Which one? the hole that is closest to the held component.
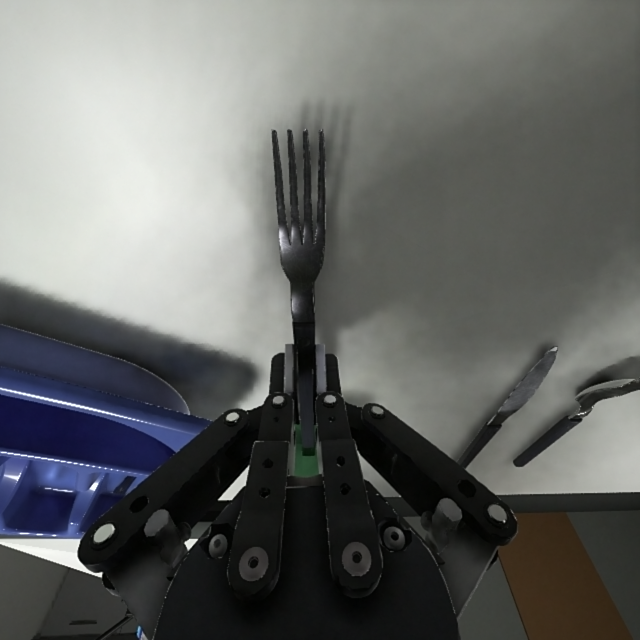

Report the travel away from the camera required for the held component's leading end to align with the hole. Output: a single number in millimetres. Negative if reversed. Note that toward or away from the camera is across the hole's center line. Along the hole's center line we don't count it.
-3.4
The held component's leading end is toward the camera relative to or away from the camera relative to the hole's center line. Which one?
away
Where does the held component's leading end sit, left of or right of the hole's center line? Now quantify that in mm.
right, 0.2 mm
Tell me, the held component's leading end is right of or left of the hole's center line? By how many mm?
right, 0.2 mm
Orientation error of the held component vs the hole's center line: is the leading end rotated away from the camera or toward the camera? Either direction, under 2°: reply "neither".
toward
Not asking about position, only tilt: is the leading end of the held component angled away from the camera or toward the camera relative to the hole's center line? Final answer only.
toward
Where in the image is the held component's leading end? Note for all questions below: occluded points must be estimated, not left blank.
(308, 444)
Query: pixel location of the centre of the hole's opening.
(308, 449)
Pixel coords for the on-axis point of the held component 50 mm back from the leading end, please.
(306, 399)
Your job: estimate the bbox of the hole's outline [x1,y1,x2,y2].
[301, 443, 315, 456]
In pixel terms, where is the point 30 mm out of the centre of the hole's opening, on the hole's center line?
(307, 430)
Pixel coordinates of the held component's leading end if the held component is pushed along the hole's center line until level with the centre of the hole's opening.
(308, 445)
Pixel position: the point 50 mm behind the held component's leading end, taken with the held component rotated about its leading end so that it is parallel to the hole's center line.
(306, 409)
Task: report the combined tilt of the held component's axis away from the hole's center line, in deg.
8°
